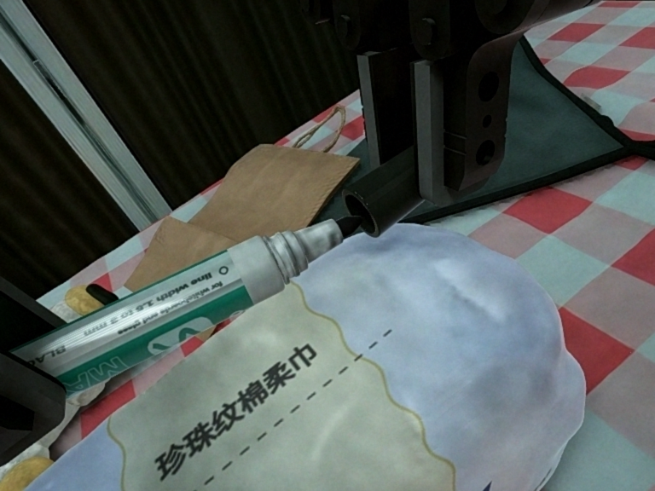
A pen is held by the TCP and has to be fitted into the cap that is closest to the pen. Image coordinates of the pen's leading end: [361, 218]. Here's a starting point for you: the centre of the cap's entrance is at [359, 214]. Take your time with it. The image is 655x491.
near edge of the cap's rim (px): [366, 209]
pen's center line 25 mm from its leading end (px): [277, 259]
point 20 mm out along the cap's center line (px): [302, 255]
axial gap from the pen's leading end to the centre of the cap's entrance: 1.5 mm
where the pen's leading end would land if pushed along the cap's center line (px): [365, 215]
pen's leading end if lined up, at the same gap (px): [355, 217]
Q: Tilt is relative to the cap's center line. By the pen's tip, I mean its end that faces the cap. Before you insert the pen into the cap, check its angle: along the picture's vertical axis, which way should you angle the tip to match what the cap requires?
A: Up
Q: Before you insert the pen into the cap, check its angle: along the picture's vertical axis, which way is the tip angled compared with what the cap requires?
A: Down
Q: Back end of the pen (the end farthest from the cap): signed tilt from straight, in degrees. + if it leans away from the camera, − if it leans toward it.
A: 2°
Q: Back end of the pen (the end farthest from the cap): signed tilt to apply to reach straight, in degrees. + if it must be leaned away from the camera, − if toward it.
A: -2°
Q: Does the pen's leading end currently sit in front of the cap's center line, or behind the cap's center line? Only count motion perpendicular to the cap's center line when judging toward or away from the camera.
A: in front
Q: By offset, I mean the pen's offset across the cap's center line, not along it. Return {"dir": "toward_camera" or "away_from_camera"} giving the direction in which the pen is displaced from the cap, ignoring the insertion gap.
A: {"dir": "toward_camera"}
